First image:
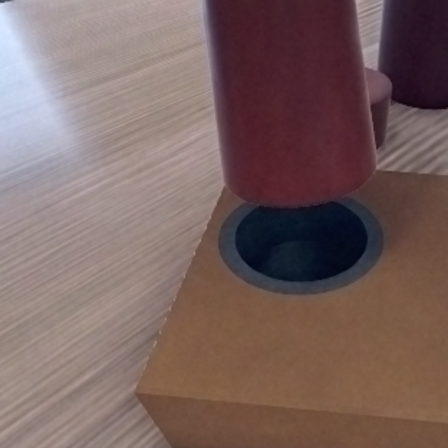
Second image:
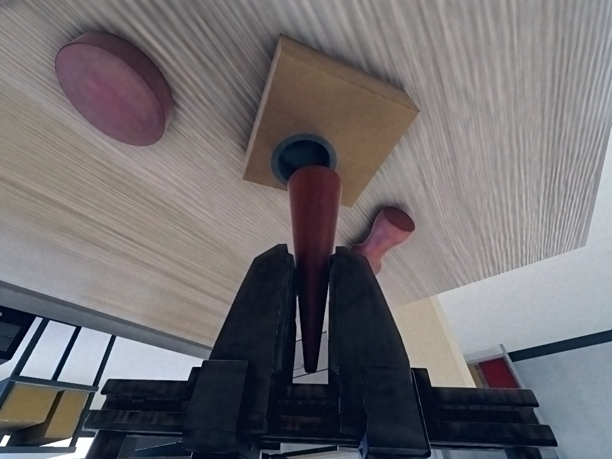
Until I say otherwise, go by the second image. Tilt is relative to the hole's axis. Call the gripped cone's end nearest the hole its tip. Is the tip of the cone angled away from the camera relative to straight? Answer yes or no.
no
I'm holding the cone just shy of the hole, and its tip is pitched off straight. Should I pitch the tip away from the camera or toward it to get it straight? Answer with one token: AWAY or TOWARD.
AWAY
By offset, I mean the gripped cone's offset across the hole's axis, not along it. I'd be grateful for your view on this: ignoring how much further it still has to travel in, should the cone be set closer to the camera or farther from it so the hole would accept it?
closer
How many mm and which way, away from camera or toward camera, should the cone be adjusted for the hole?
1.1 mm toward the camera.
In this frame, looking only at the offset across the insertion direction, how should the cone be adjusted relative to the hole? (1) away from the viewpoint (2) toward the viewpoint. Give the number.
2
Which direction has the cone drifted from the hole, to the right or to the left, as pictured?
It has drifted to the right.
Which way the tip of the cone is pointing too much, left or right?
It points too much to the right.
